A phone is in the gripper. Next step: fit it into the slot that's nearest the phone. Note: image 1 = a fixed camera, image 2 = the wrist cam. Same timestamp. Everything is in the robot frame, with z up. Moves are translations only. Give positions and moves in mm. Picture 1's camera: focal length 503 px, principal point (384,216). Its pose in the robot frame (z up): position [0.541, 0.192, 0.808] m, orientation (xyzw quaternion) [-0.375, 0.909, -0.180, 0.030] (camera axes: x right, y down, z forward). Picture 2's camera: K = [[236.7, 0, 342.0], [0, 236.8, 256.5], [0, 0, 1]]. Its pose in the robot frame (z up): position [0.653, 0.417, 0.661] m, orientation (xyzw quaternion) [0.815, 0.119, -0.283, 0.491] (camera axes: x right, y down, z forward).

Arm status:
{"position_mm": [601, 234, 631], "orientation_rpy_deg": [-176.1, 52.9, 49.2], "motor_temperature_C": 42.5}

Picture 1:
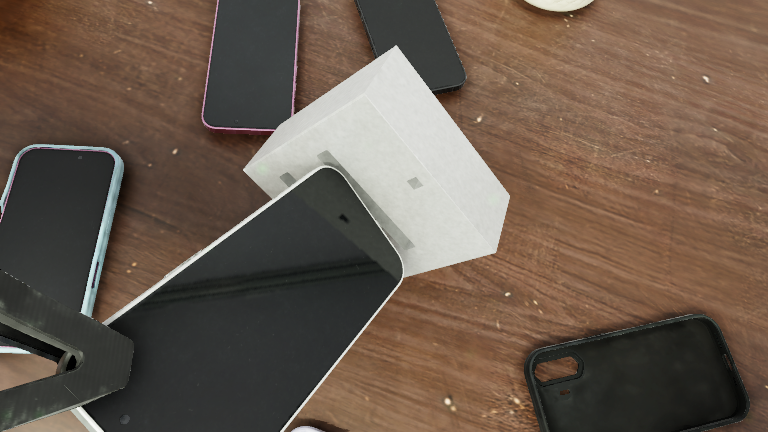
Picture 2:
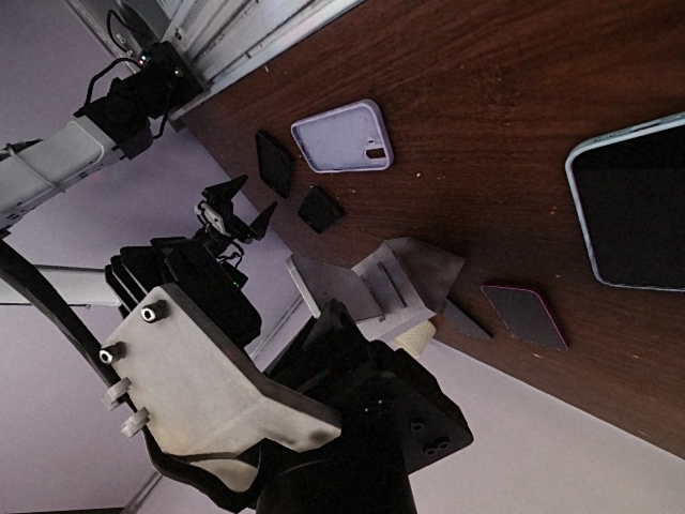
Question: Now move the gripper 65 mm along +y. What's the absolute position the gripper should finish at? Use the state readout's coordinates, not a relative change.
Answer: [601, 299, 631]

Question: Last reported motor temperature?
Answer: 42.5 C
